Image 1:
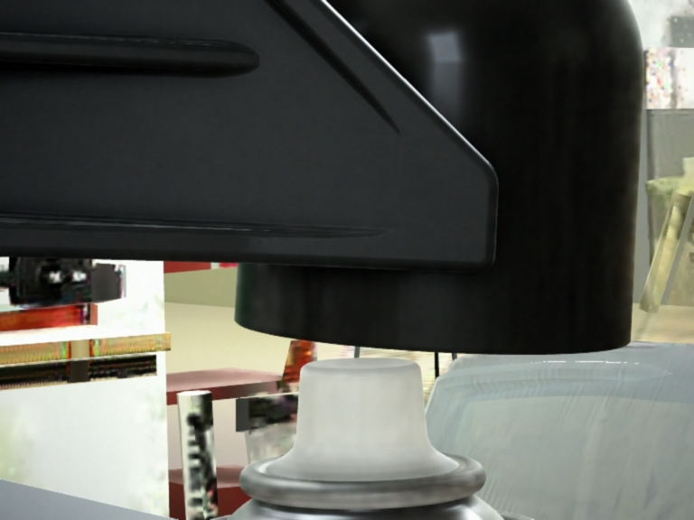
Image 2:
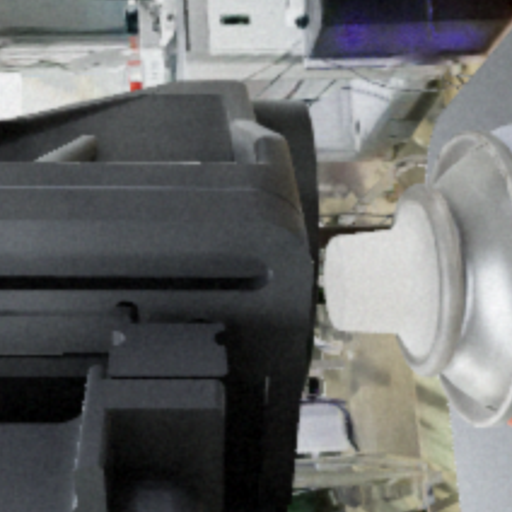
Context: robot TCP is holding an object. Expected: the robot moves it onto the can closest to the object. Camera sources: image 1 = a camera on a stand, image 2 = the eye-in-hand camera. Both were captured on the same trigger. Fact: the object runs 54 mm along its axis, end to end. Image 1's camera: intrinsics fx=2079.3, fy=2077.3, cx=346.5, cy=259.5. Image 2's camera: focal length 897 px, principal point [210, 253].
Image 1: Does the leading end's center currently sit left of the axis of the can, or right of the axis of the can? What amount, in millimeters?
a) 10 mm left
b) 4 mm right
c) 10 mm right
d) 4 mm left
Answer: c

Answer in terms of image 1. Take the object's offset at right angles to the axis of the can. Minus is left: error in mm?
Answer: 10 mm

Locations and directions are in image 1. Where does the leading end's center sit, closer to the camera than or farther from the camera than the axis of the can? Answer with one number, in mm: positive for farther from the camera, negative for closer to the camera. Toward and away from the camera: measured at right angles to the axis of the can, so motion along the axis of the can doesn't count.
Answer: -2

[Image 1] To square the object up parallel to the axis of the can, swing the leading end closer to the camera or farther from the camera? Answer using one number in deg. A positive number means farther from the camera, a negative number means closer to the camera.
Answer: -1
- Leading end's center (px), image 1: [431, 330]
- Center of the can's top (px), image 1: [359, 362]
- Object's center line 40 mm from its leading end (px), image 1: [447, 26]
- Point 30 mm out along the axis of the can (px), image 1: [355, 137]
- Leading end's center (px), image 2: [298, 248]
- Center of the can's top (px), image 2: [332, 284]
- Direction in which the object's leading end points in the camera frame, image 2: [1.00, 0.01, 0.02]
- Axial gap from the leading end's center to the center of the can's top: 4 mm
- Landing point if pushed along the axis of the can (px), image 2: [322, 248]
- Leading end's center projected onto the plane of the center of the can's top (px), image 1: [432, 363]

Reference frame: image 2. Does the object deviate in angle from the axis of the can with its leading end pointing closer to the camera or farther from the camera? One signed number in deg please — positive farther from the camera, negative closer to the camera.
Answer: -3

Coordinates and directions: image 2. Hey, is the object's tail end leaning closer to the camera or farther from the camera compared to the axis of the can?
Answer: Farther
